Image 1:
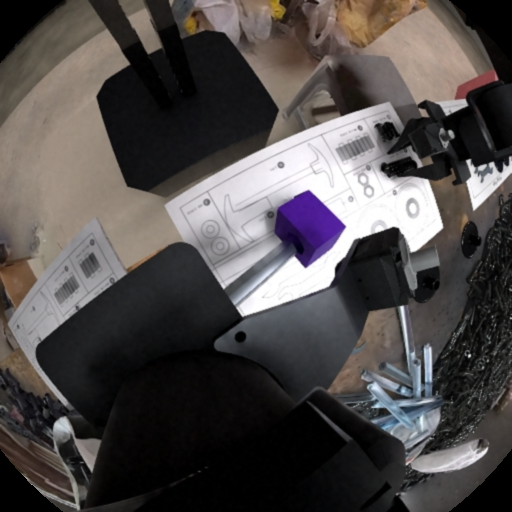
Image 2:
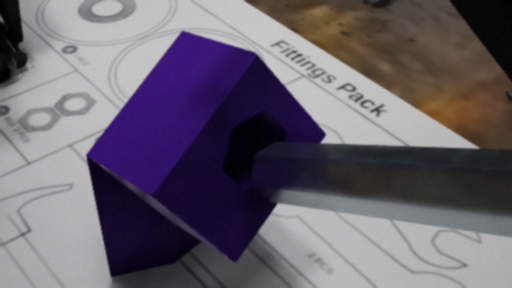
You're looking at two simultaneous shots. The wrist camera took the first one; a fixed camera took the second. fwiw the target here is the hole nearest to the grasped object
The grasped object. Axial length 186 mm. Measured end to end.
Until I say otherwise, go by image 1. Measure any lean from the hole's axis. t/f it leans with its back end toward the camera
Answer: true

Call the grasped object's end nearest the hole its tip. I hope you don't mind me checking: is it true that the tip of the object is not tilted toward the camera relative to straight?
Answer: Yes

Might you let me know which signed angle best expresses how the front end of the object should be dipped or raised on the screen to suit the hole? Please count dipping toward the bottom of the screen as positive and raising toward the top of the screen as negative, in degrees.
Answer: +5°

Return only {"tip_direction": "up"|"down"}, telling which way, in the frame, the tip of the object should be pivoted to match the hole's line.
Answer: {"tip_direction": "down"}

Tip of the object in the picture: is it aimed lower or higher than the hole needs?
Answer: higher

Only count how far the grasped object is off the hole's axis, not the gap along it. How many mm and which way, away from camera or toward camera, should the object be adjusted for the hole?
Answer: 7.0 mm toward the camera.
